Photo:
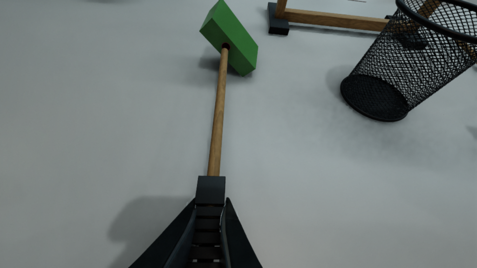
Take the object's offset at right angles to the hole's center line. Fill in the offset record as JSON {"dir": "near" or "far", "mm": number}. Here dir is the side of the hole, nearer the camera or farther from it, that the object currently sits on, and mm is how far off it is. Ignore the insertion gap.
{"dir": "far", "mm": 3}
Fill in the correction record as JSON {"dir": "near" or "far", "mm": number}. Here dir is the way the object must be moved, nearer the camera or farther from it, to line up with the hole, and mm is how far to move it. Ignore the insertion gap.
{"dir": "near", "mm": 3}
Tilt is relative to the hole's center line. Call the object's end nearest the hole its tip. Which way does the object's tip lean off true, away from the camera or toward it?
Away
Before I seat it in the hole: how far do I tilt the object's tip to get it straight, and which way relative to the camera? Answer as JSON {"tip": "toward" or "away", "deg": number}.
{"tip": "toward", "deg": 5}
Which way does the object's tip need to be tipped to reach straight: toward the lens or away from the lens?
Toward the lens, by 5°.
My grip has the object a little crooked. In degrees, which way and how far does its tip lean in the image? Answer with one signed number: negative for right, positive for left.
6°
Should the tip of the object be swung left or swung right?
It should be swung right.
